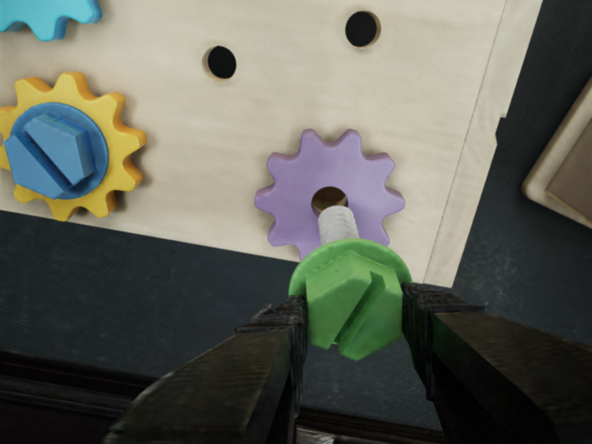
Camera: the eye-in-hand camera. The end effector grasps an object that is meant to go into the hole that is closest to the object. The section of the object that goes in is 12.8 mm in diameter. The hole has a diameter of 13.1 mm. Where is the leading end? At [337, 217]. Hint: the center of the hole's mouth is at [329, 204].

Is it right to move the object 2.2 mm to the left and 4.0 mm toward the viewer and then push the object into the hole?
Not yet. Tilt the object's rear end 7° toward the viewer, pivoting on its leading end. Then make that move, and slide it straight in.

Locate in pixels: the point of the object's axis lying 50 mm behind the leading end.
[354, 299]

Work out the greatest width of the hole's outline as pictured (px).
37 px

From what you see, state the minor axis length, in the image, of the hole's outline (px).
35 px

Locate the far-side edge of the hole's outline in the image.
[332, 221]

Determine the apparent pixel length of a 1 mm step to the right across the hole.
2.8

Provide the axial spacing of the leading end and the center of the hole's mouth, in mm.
4.1 mm

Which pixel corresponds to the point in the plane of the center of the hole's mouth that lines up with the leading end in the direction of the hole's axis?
[337, 213]
